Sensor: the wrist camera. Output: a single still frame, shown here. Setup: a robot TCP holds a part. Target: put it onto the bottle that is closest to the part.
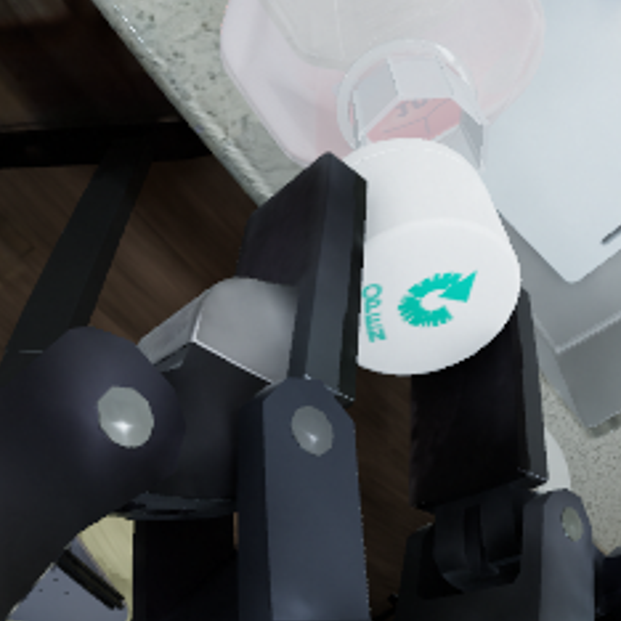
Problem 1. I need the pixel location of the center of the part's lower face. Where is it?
[395, 222]

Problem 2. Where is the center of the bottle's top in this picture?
[425, 151]

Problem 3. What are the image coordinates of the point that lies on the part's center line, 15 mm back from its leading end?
[415, 273]

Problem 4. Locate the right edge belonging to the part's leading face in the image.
[484, 192]

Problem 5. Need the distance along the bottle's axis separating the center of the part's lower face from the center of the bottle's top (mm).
19.8

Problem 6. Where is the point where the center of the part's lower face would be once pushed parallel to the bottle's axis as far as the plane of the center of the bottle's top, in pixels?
[383, 165]

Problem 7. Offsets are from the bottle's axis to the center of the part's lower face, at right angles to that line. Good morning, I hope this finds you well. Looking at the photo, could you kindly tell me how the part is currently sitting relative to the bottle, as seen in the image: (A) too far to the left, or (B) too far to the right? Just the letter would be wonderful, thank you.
A

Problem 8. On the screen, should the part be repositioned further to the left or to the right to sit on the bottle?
It should be repositioned further to the right.

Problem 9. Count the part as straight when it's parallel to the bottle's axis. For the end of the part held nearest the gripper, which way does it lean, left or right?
right

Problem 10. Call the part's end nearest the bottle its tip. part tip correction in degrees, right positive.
4.6

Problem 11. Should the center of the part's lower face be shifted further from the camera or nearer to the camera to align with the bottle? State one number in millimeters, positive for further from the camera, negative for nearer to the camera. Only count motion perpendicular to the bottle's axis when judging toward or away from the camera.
-0.5

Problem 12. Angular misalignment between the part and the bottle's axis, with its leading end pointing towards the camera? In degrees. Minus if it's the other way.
-0.5

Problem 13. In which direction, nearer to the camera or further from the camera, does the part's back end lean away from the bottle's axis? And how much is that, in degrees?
0.5 degrees nearer
